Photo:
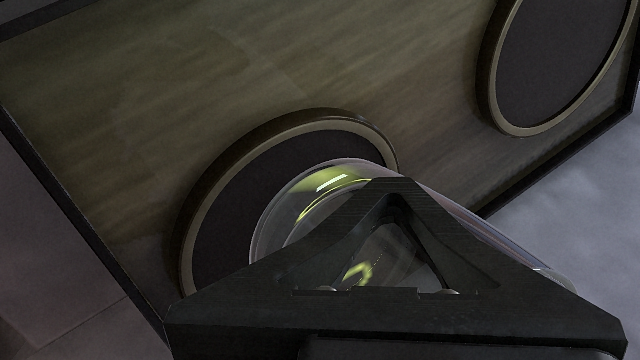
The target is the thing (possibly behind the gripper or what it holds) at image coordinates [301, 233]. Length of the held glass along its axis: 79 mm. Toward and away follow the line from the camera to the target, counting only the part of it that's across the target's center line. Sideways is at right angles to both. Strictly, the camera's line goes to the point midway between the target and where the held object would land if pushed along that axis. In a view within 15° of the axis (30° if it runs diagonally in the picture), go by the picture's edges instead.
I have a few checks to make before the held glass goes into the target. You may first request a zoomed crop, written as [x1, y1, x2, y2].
[110, 0, 470, 360]
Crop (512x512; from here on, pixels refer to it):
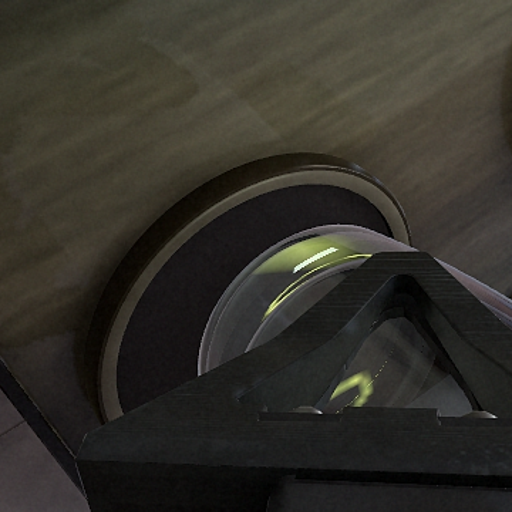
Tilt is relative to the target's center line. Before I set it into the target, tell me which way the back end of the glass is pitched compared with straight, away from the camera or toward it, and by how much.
Toward the camera by 8°
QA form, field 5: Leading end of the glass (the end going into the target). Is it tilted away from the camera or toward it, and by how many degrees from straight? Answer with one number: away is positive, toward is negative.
8°
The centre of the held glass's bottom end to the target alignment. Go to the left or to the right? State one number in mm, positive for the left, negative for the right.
+6
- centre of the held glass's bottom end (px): (310, 335)
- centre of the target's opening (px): (272, 332)
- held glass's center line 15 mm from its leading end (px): (341, 366)
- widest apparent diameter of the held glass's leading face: 247 px
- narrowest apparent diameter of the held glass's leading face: 178 px
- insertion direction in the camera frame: [-0.55, -0.50, 0.67]
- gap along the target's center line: 6 mm
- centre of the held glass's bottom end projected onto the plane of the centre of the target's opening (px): (296, 321)
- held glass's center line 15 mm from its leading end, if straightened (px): (345, 371)
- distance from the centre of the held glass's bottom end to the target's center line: 7 mm
